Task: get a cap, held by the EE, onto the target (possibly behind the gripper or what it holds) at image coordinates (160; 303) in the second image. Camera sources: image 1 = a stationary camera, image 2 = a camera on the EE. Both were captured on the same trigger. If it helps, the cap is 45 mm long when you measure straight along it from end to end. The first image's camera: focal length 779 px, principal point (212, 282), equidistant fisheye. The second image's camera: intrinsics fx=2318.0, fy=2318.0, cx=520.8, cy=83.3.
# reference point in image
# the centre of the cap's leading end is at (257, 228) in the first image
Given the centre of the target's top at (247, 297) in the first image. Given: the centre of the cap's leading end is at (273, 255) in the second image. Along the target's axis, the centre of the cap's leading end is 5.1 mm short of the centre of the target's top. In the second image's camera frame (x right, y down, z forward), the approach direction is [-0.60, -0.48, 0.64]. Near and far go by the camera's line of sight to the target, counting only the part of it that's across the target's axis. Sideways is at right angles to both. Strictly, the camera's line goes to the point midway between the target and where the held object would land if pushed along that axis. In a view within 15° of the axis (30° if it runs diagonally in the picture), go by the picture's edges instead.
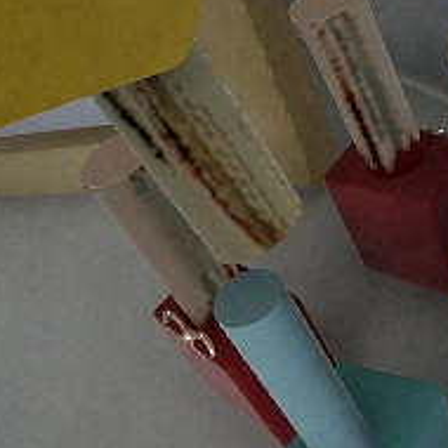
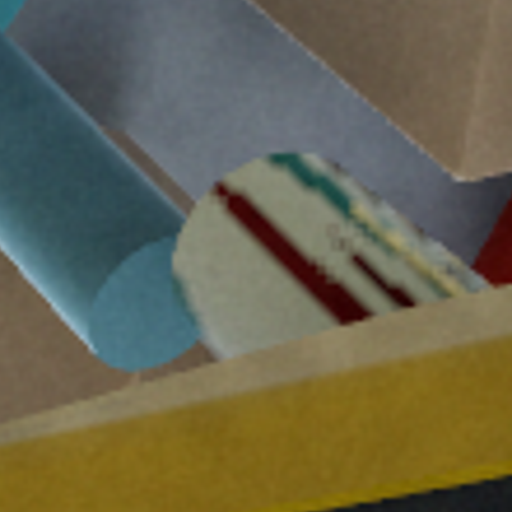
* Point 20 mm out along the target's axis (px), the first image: (169, 179)
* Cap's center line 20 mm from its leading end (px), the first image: (164, 97)
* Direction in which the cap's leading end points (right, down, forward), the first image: [0.54, 0.71, 0.46]
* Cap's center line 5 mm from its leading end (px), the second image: (313, 291)
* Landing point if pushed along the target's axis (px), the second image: (226, 209)
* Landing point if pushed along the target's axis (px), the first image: (274, 256)
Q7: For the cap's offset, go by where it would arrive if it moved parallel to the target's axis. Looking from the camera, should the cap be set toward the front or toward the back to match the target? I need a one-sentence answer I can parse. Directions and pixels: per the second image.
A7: It should be set toward the back.
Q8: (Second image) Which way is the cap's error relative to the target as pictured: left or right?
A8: Right
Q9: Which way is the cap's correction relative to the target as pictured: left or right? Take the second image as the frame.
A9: Left
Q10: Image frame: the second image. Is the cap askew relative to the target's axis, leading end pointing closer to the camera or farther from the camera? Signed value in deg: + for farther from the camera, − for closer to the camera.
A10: 12
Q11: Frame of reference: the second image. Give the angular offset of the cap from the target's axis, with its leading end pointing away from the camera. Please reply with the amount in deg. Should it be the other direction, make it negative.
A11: 12
